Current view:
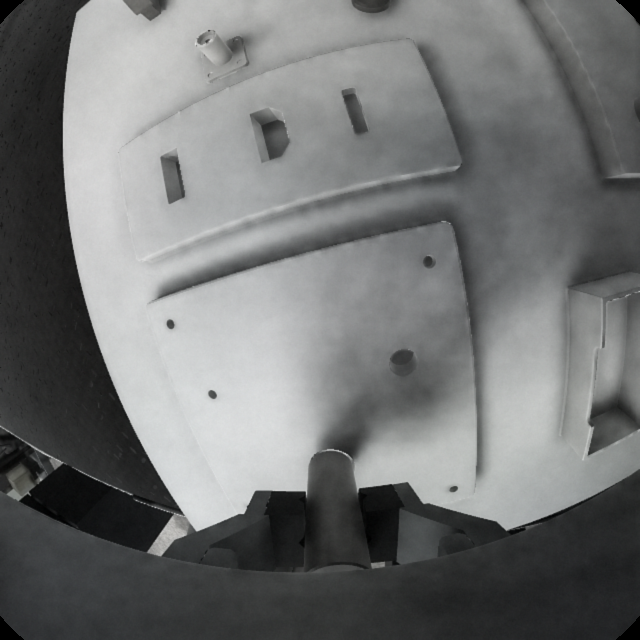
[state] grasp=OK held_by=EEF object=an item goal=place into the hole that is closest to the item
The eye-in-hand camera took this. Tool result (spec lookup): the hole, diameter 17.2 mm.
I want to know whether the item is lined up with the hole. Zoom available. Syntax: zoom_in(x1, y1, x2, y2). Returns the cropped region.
zoom_in(190, 380, 440, 630)
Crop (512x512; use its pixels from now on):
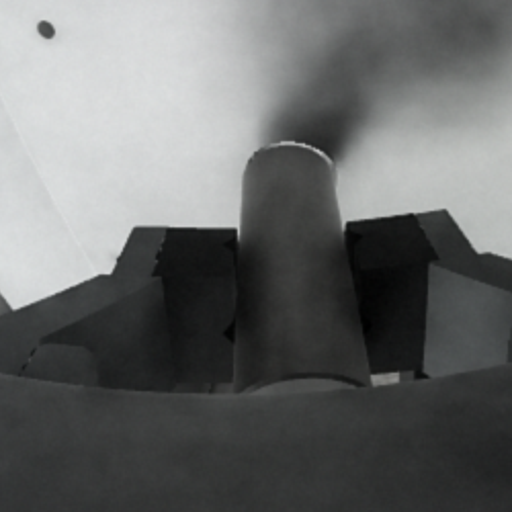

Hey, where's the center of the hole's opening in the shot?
[291, 177]

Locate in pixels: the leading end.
[287, 180]

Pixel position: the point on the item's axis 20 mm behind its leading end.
[292, 254]

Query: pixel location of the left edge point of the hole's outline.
[245, 169]

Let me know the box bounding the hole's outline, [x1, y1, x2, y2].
[246, 142, 337, 209]

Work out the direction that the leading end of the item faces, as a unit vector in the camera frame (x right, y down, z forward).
[-0.01, -0.12, 0.99]

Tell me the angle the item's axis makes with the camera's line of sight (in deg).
35.5

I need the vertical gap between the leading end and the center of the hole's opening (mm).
6

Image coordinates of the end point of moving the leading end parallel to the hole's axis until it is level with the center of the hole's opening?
[291, 160]

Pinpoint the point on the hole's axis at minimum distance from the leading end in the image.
[287, 197]

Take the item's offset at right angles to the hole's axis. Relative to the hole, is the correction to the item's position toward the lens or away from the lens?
Away from the lens

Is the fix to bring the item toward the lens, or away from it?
Away from the lens, 4 mm.

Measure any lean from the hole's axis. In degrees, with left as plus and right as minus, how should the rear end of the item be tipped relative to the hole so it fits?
+8.3°

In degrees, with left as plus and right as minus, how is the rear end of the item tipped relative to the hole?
-8.3°

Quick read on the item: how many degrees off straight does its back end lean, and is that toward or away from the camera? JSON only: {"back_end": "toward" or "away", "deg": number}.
{"back_end": "toward", "deg": 7.9}

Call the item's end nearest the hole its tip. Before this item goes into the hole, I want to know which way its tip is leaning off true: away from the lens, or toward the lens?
Away from the lens
